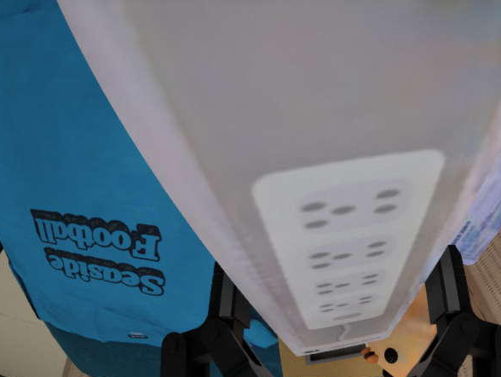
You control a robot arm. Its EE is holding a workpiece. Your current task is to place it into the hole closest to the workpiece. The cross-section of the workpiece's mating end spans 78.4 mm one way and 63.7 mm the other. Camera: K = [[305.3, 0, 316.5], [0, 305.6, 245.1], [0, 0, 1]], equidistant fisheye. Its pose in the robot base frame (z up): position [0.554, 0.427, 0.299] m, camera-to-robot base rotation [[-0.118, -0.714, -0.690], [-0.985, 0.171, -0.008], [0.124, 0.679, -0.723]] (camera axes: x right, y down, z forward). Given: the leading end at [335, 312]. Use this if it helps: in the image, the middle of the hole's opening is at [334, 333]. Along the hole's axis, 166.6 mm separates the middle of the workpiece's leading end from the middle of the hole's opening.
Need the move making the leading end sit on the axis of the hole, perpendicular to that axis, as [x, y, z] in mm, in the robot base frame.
[-1.0, 1.3, 2.3]
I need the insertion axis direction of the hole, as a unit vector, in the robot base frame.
[-0.91, 0.00, -0.41]
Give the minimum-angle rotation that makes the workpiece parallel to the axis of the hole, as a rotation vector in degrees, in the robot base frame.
[0, -7, 0]
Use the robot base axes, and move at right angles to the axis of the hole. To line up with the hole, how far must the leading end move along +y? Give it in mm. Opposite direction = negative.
1
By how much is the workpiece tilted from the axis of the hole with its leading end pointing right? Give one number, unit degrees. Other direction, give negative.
1
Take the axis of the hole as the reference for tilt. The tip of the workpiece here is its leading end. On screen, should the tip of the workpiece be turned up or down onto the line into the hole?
up
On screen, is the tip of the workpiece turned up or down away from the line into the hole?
down
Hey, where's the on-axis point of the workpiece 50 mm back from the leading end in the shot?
[334, 292]
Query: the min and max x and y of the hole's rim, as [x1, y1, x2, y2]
[303, 306, 367, 361]
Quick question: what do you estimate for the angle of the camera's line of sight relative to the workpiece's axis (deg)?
17°
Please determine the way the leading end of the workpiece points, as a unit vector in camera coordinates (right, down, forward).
[0.07, 0.49, 0.87]
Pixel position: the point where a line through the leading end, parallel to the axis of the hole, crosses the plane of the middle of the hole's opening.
[335, 332]
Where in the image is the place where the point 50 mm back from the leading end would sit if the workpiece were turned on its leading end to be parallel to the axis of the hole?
[335, 301]
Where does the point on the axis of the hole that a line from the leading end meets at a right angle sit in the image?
[334, 316]
